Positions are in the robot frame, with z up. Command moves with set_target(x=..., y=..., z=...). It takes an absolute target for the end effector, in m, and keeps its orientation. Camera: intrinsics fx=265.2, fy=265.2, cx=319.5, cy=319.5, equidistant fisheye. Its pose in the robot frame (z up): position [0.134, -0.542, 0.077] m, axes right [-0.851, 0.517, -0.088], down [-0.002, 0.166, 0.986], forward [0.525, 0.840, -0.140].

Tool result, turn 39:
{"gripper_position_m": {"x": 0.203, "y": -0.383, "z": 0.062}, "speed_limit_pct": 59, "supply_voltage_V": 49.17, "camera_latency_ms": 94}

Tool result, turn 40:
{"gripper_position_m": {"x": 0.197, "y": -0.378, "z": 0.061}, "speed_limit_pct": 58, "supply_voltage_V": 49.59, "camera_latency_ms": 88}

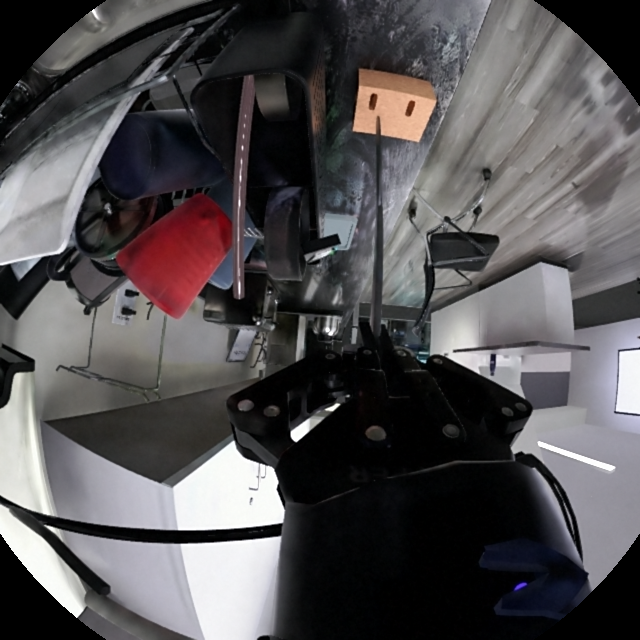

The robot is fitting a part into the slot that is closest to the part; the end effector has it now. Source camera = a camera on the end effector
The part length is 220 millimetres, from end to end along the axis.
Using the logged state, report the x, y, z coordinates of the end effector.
{"x": 0.197, "y": -0.378, "z": 0.061}
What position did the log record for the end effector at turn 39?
{"x": 0.203, "y": -0.383, "z": 0.062}
